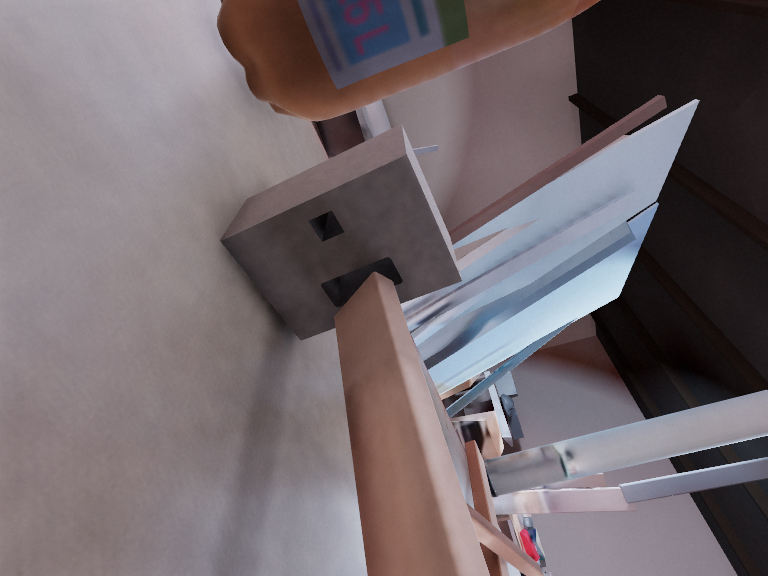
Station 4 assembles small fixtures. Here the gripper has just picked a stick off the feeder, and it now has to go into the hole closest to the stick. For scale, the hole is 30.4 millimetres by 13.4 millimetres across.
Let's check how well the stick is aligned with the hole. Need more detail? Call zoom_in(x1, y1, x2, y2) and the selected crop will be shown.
zoom_in(190, 216, 550, 576)
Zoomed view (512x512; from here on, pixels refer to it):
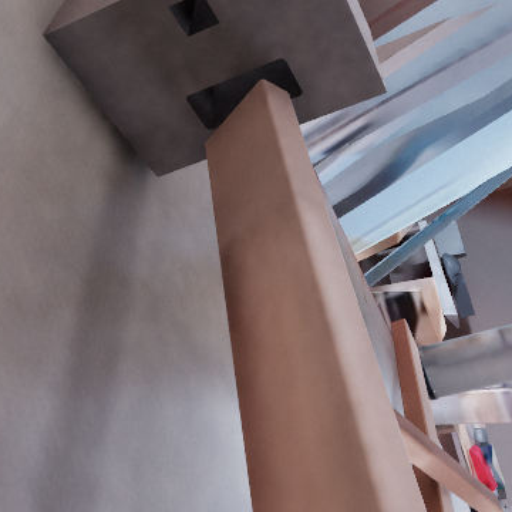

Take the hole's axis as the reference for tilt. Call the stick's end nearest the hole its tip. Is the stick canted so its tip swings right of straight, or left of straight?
Left

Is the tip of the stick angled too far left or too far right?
Too far left

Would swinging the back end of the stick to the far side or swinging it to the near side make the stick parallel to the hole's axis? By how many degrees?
1° to the near side

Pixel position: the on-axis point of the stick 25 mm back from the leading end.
[260, 183]

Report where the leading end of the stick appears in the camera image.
[246, 119]

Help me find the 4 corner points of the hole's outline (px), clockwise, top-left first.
[184, 97], [283, 56], [304, 94], [208, 130]

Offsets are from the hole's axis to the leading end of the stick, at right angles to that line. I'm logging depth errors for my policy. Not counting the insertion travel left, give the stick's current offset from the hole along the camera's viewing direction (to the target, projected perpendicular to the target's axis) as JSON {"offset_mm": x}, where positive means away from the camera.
{"offset_mm": 5.0}

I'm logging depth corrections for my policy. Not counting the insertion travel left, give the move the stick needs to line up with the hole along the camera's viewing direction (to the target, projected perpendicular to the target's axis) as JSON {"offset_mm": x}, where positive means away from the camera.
{"offset_mm": -5.0}

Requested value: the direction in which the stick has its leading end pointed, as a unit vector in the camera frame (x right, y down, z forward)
[-0.18, -0.60, 0.78]

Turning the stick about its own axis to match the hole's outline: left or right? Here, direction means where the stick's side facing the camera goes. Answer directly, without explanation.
right

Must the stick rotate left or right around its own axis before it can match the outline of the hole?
right

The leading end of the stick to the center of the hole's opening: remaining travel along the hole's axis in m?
0.0043 m
